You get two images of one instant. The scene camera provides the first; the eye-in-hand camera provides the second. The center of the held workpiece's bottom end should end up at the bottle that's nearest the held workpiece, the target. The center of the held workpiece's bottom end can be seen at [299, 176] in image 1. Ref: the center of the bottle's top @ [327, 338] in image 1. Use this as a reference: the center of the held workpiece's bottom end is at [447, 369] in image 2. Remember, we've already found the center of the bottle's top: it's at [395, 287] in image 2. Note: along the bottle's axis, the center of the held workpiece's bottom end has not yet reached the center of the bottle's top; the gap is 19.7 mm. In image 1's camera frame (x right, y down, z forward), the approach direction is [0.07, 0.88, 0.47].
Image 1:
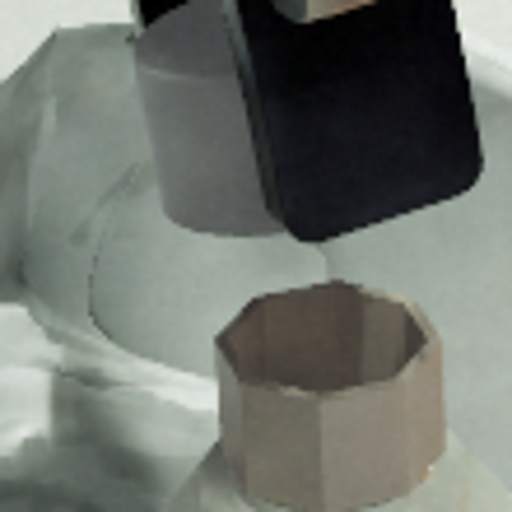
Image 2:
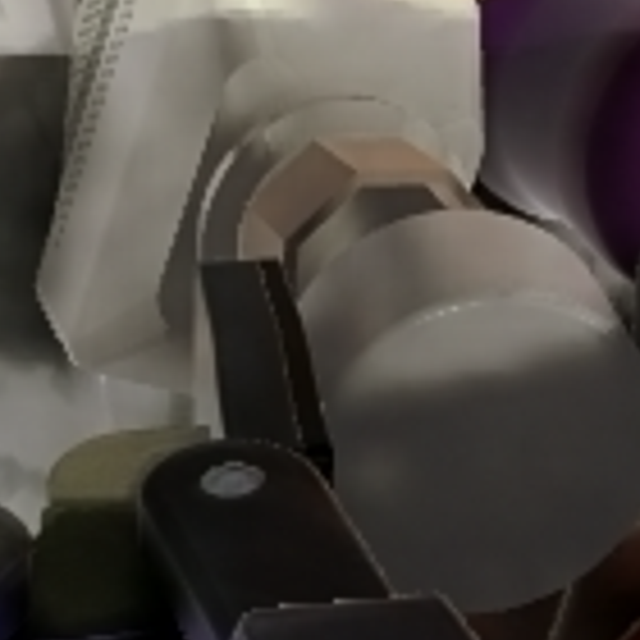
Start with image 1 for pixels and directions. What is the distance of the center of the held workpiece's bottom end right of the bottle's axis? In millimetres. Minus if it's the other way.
-2

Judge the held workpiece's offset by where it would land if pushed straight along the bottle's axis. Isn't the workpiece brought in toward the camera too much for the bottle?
No

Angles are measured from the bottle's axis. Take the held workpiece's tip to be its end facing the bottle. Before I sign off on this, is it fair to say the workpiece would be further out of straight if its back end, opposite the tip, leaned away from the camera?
Yes

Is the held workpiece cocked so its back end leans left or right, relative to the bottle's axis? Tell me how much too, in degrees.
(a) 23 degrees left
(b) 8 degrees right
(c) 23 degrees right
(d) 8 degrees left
d

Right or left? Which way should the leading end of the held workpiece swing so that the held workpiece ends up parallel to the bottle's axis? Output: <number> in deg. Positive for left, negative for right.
+8
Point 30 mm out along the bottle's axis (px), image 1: [312, 97]
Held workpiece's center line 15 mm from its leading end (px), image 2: [480, 446]
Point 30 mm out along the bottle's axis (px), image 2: [513, 392]
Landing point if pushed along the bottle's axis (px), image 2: [376, 302]
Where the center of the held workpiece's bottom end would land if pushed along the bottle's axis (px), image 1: [308, 332]

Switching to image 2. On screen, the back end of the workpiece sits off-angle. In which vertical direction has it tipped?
Down

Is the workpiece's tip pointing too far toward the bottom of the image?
No
